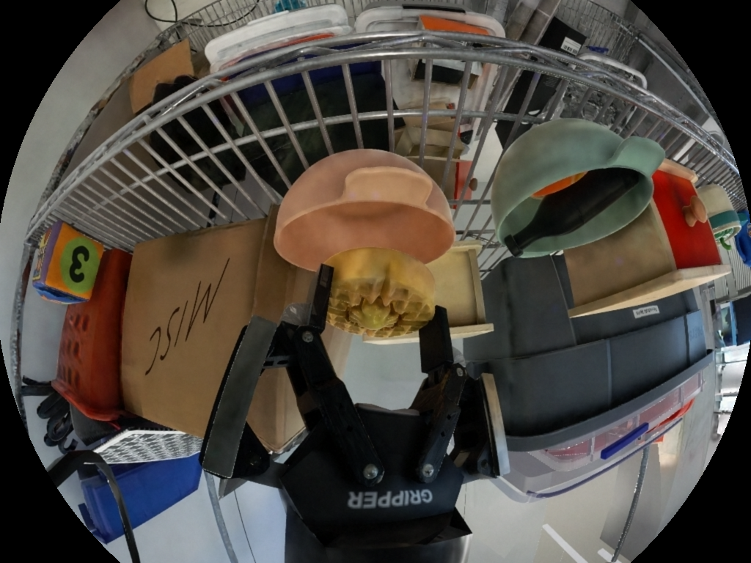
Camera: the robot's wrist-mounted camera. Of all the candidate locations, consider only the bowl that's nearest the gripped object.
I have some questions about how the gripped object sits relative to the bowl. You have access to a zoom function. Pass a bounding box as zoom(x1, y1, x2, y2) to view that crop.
zoom(210, 30, 610, 430)
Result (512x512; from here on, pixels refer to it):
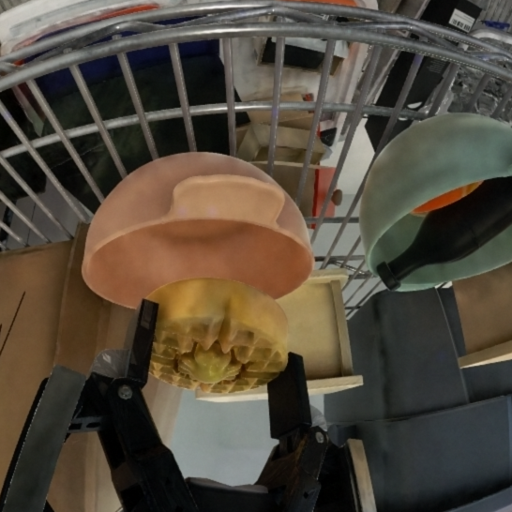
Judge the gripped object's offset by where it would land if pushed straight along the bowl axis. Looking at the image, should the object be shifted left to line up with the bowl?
Yes
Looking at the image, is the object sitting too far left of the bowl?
No
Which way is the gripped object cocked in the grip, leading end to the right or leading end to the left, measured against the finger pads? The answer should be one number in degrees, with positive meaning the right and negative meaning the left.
1
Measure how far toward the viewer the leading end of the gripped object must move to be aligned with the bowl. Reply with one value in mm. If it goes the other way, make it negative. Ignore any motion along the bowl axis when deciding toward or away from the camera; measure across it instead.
1
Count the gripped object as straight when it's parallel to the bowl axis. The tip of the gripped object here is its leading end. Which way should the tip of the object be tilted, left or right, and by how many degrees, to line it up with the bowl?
Left, 7 degrees
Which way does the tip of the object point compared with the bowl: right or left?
Right
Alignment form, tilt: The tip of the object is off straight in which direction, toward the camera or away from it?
The tip is off straight by 20° away from the camera.
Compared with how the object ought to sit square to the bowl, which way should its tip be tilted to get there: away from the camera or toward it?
Toward it
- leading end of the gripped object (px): (213,324)
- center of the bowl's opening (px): (198,280)
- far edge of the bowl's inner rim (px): (201,313)
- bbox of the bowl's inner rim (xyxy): [86, 220, 309, 313]
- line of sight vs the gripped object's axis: 55°
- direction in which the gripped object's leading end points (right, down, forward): [0.08, -0.81, 0.58]
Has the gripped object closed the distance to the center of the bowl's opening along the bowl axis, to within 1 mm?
no
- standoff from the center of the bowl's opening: 24 mm
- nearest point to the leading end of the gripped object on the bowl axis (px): (200,324)
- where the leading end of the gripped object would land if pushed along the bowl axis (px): (210,280)
